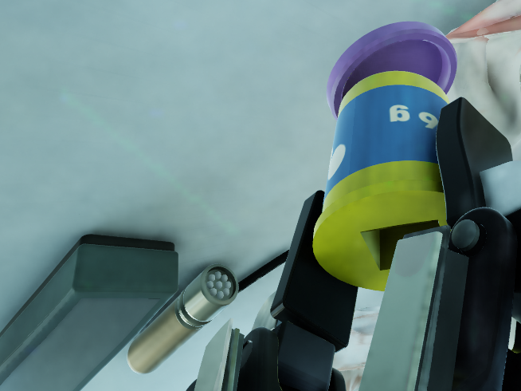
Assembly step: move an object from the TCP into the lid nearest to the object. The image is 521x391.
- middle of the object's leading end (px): (394,113)
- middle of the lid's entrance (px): (397,88)
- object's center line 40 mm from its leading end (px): (400,221)
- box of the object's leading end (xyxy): [339, 69, 450, 150]
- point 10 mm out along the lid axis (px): (408,107)
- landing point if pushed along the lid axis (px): (380,87)
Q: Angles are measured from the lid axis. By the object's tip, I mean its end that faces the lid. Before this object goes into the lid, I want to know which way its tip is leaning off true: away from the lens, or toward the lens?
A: Away from the lens
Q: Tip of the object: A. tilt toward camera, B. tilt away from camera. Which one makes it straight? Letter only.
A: A
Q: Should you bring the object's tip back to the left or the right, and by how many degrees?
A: The left, 18°
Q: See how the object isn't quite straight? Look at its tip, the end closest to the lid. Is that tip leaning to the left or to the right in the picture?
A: Right
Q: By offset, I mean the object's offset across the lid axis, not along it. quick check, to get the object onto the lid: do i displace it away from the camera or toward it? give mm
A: away from the camera, 5 mm
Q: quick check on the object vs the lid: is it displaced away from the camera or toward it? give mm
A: toward the camera, 5 mm
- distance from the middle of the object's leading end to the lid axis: 7 mm
